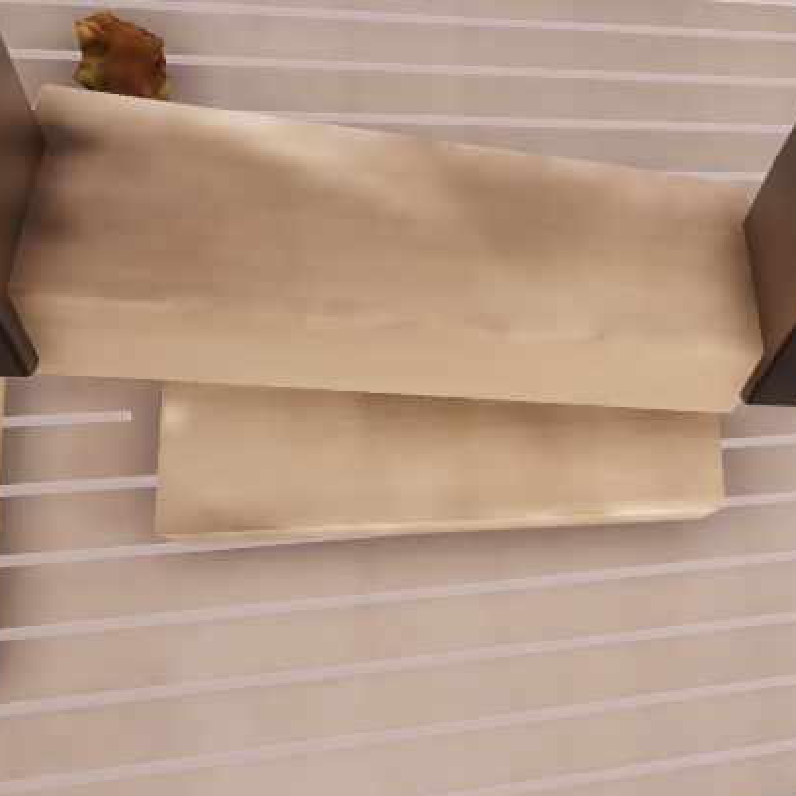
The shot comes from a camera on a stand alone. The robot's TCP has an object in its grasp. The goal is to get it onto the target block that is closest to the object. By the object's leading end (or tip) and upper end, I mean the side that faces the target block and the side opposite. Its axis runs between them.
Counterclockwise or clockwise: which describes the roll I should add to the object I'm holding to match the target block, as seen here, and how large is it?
Counterclockwise, 2°.
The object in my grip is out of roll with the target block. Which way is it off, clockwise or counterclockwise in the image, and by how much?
Clockwise, by 2°.
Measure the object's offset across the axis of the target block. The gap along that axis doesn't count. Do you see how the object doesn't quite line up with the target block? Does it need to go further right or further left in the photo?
It needs to go further right.
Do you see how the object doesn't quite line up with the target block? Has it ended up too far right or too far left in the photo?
It's ended up too far left.
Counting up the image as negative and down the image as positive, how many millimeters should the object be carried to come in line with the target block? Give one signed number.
+10 mm
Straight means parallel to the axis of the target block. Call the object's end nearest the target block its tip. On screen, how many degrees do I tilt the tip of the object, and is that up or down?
16°, up
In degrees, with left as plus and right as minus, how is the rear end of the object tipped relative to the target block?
-5°
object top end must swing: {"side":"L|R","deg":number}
{"side":"L","deg":5}
